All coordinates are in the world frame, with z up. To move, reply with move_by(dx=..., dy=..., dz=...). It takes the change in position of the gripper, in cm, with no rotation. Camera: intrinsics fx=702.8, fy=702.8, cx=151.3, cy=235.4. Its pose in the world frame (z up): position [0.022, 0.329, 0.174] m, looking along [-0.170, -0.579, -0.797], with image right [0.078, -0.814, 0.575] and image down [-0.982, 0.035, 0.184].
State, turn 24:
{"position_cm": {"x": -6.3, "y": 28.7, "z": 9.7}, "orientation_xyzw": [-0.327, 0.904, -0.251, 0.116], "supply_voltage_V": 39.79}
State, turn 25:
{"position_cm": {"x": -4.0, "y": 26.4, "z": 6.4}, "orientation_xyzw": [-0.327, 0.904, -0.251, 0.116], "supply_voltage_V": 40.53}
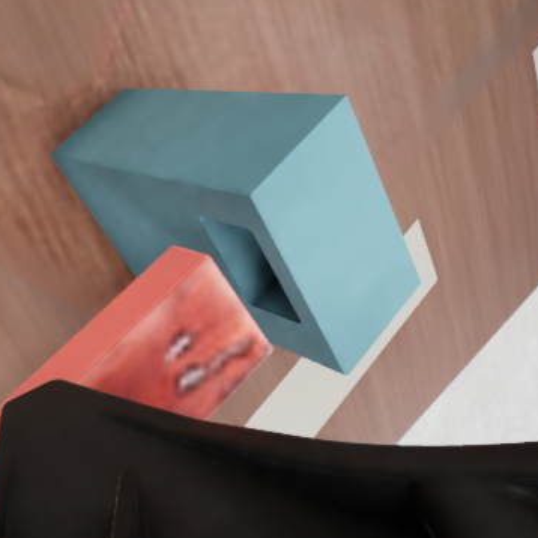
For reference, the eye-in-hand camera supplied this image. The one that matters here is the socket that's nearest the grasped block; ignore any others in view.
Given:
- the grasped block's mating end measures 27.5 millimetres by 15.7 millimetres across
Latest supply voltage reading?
40.53 V
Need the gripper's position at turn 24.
{"x": -6.3, "y": 28.7, "z": 9.7}
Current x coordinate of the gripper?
-4.0 cm
